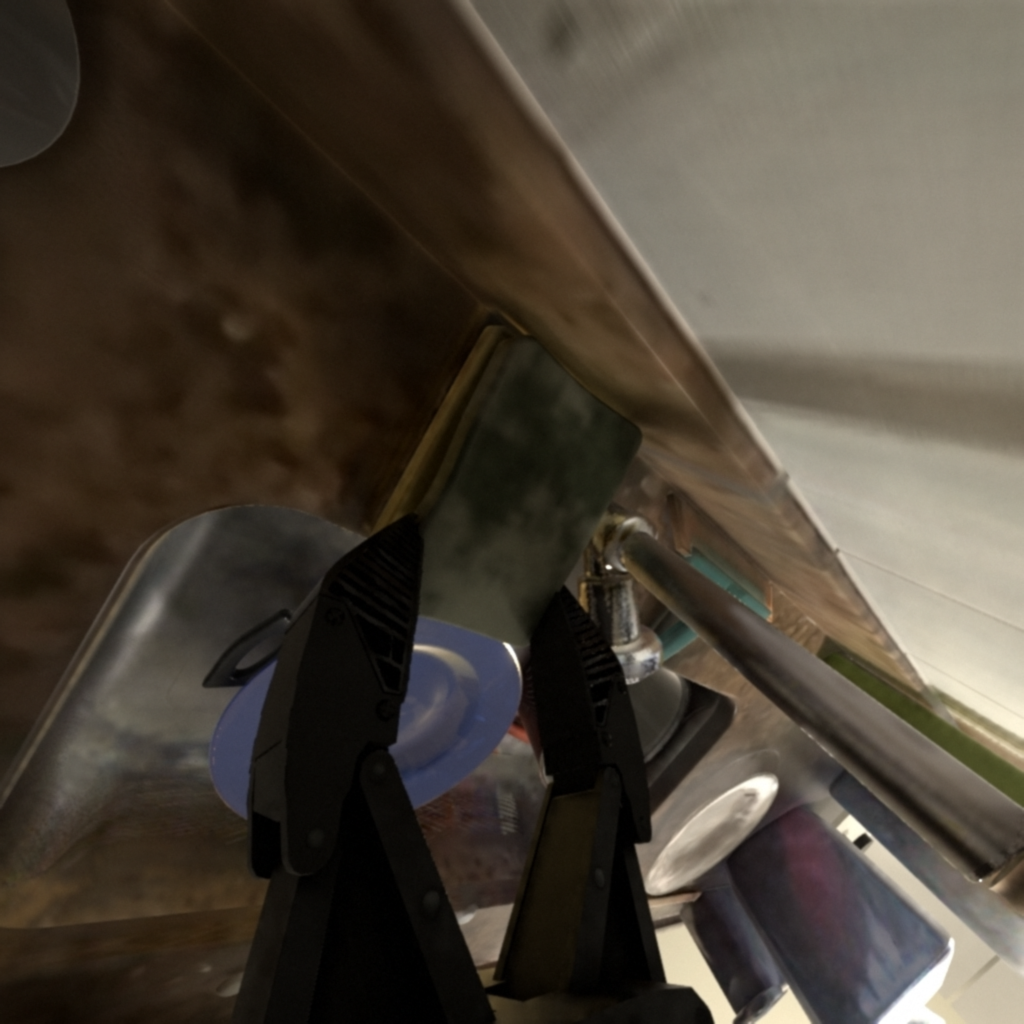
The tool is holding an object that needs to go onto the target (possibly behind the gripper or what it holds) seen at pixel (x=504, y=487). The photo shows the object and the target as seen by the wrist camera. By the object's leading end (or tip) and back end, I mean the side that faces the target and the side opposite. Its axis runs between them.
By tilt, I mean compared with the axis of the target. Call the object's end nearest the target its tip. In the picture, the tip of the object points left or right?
left
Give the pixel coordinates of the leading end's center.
(506, 499)
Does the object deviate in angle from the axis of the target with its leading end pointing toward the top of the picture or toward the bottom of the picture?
Down
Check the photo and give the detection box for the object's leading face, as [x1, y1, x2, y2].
[373, 337, 617, 624]
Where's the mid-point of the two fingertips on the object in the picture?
(482, 536)
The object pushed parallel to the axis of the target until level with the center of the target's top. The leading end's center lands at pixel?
(497, 490)
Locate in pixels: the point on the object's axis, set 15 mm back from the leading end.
(522, 509)
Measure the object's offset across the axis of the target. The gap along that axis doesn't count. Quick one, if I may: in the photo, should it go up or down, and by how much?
Up, 1.0 mm
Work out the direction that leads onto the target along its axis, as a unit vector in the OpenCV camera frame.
[-0.38, -0.40, 0.84]
